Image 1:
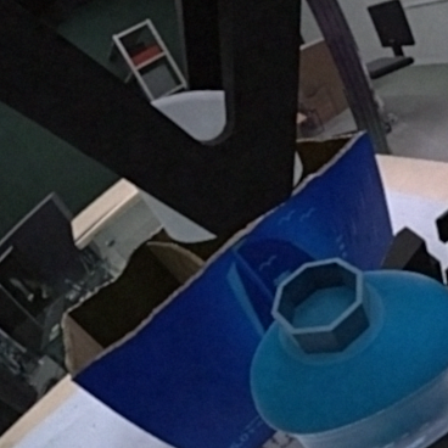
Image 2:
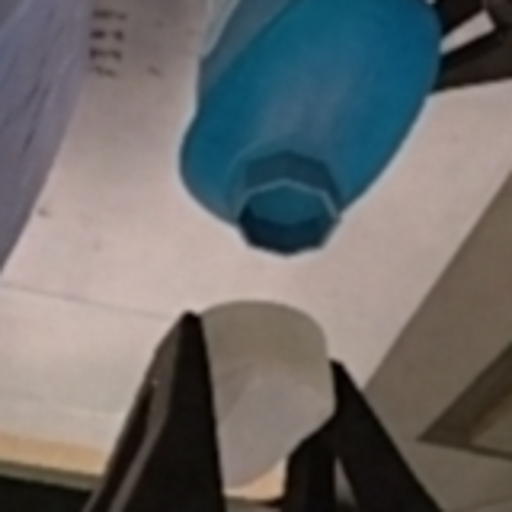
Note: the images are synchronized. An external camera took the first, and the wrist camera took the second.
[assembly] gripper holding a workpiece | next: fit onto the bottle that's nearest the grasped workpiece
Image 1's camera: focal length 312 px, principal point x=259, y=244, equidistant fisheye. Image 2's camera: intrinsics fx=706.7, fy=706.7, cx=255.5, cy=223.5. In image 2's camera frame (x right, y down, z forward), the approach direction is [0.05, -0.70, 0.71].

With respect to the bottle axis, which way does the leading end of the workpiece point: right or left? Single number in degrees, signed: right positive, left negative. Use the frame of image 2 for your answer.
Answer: -3

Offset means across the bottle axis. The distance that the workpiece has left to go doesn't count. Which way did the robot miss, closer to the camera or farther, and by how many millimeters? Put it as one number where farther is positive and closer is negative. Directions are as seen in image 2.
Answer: +3.1 mm

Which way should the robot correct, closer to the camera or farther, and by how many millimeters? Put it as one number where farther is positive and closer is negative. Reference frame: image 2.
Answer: -3.1 mm
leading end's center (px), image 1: x=230, y=191
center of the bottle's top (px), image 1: x=316, y=293
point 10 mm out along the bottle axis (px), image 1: x=303, y=267
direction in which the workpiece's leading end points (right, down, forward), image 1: [0.38, 0.73, 0.56]
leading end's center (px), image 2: x=251, y=347
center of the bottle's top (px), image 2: x=285, y=220
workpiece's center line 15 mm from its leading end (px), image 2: x=251, y=411
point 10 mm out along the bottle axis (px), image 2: x=284, y=251
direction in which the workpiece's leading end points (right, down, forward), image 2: [0.00, -0.69, 0.72]
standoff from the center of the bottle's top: 35.1 mm
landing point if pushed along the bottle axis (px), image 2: x=260, y=228
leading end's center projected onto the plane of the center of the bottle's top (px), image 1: x=293, y=297

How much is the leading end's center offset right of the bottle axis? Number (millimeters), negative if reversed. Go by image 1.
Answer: -6.1

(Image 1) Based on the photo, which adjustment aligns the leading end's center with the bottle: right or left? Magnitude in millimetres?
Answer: 6.1 mm right
